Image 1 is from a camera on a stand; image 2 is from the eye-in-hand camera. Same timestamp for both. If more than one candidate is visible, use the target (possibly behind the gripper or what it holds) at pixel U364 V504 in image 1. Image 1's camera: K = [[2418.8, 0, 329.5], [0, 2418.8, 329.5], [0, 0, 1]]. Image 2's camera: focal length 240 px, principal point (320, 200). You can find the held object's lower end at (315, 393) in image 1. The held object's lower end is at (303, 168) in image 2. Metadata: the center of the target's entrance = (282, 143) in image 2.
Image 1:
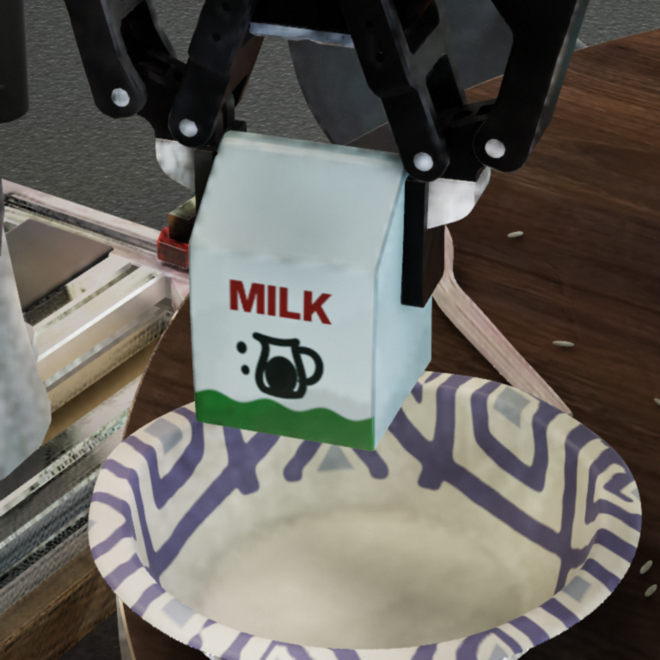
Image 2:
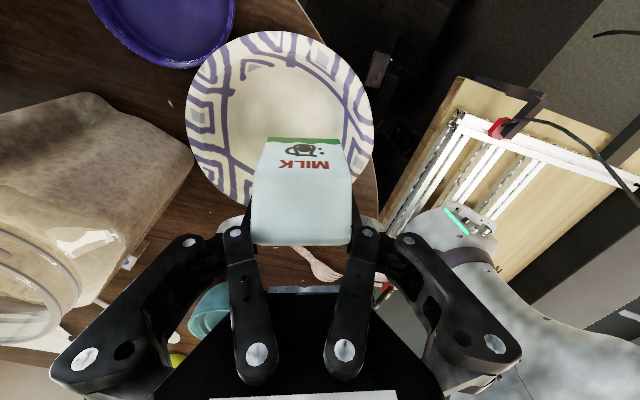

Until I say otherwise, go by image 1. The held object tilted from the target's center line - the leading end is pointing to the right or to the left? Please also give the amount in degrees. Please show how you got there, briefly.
Leading end at (315, 393)
50 mm back along its center line: (313, 230)
If it were straight, that would be at (312, 230)
The difference has a component of 0.9 px to the right
At about 3.81 px/mm, that's 0.9 / 3.81 = 0.2 mm
Its tail end leans asin(0.2 / 50) = 0° that way
So: 0°
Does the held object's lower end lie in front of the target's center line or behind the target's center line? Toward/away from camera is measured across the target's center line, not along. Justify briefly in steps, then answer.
Image 1: leading end at (315, 393), target at (364, 504)
Image 2: leading end at (303, 168), target at (282, 143)
Let g be the gap along the axis, d the offset away from image 1's camera, and s the offset to the right in image 1
s ≈ -13.3 mm
In image 1 it looks 30.1 mm out along the axis: 0.83 g + 0.56 d + 0.01 s = 30.1
In image 2 it looks 15.0 mm out along the axis: 0.38 g + 0.79 d + 0.48 s = 15.0
Solving: g = 26.9 mm, d = 14.1 mm
So: behind
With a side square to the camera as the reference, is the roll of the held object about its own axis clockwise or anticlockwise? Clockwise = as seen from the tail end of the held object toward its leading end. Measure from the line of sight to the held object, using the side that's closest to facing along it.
clockwise
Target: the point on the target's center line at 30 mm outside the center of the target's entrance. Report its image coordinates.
(364, 410)
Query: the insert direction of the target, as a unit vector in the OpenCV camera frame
[0.01, 0.87, 0.50]
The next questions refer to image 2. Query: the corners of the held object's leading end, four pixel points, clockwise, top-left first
(267, 135), (339, 138), (333, 196), (271, 195)
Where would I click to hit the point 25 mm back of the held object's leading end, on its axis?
(303, 186)
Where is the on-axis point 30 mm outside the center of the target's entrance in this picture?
(279, 159)
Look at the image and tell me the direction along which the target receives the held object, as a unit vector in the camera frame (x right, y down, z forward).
[-0.06, -0.57, 0.82]
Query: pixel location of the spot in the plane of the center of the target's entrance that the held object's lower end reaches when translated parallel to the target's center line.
(303, 153)
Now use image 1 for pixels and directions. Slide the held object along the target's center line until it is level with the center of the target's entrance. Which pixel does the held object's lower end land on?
(316, 476)
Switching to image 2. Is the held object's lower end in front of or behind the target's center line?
behind
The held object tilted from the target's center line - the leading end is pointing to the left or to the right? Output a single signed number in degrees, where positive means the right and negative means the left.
0
